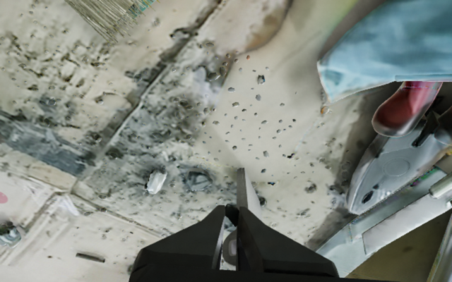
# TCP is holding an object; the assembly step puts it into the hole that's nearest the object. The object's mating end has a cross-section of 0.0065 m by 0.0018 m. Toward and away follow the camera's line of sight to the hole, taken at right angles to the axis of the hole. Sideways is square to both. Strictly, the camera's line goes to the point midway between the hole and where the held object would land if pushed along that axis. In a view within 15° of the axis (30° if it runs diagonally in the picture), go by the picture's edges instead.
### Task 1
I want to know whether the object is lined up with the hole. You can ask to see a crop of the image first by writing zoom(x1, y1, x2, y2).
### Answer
zoom(210, 182, 310, 282)
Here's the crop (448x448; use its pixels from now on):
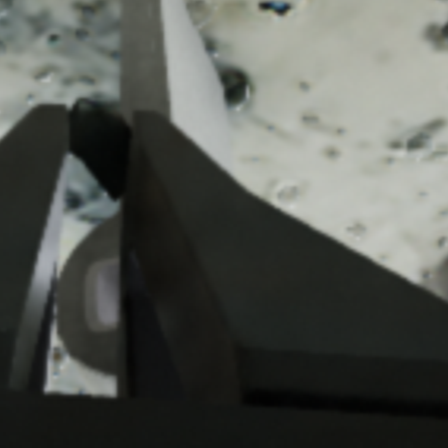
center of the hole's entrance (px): (151, 285)
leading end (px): (123, 195)
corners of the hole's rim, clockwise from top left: (96, 268), (204, 244), (208, 302), (97, 326)
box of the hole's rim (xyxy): [96, 244, 208, 326]
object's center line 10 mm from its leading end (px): (86, 120)
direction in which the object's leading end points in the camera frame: [0.36, 0.79, 0.49]
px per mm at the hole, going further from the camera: 8.0
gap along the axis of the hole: 13.8 mm
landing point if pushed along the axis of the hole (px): (166, 276)

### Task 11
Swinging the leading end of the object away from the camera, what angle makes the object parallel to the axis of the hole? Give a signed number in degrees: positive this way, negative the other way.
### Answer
9

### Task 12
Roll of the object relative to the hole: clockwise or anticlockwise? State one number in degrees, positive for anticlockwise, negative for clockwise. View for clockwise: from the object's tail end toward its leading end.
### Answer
0
